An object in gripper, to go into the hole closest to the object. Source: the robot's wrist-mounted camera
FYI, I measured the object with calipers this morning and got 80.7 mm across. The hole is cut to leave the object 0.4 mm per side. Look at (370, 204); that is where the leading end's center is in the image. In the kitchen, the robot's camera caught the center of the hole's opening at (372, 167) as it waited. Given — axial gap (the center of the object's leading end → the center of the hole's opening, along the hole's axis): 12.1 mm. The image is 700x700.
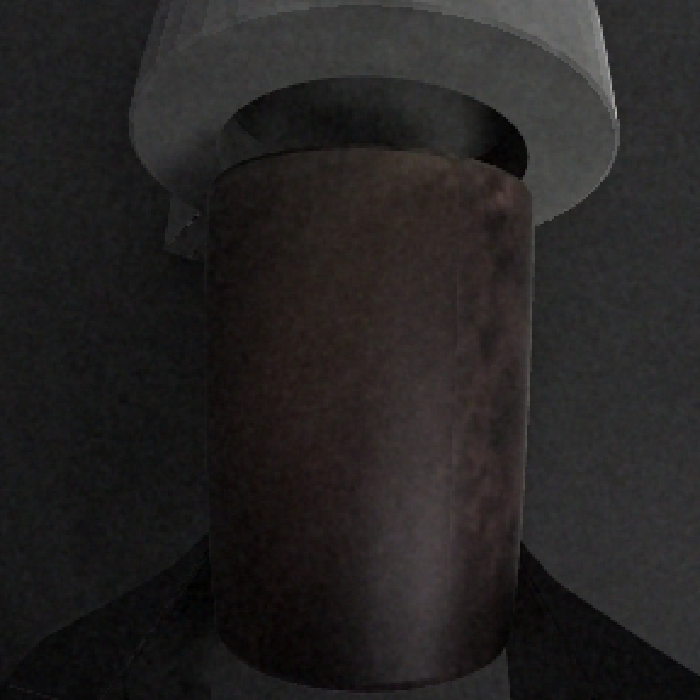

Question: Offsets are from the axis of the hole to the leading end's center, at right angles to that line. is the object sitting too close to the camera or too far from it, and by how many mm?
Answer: too close to the camera, 3.4 mm

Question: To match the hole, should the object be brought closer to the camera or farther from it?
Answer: Farther

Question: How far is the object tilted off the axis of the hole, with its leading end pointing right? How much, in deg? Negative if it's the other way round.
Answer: -1

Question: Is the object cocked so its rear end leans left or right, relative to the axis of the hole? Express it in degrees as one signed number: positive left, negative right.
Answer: -1

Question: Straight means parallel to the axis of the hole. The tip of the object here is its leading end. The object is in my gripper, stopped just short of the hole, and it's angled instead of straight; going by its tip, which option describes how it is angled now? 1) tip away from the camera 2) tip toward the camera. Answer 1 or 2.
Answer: 2

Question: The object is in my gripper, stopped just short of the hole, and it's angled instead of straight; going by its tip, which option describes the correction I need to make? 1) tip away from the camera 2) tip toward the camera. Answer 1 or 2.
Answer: 1
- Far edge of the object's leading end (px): (369, 242)
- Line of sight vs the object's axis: 73 deg
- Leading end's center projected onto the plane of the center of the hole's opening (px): (372, 161)
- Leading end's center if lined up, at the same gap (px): (370, 209)
